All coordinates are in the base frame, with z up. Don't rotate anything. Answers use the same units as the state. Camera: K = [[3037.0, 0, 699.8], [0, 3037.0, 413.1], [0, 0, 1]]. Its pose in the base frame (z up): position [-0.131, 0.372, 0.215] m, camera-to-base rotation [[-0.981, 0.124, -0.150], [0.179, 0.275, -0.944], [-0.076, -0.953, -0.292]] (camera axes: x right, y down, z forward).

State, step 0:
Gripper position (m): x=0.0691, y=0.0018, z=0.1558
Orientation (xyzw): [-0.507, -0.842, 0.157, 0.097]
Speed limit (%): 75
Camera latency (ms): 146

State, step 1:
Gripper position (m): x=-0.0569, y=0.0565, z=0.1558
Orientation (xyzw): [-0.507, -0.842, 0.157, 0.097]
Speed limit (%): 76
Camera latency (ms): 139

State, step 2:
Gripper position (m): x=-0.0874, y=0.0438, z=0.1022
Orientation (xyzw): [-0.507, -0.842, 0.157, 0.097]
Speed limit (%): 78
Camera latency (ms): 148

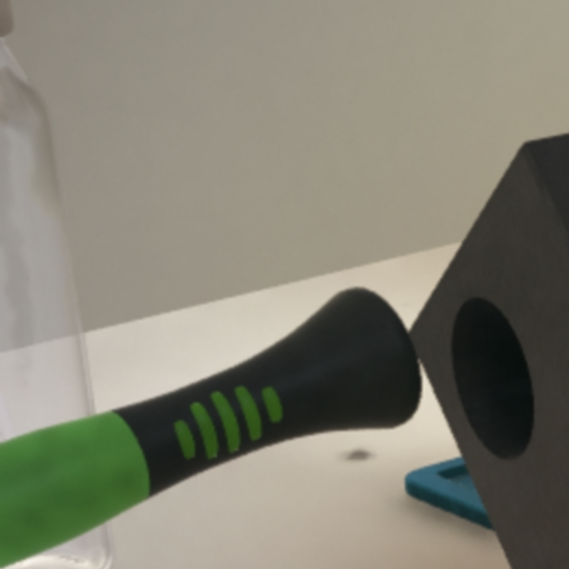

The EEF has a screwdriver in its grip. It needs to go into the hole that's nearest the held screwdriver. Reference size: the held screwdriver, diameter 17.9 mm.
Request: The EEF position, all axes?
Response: x=-0.0874, y=0.0438, z=0.1022
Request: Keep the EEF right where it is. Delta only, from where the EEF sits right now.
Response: x=0.0000, y=0.0000, z=0.0000
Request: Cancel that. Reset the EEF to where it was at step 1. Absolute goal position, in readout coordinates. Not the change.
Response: x=-0.0569, y=0.0565, z=0.1558
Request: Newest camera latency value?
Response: 148 ms
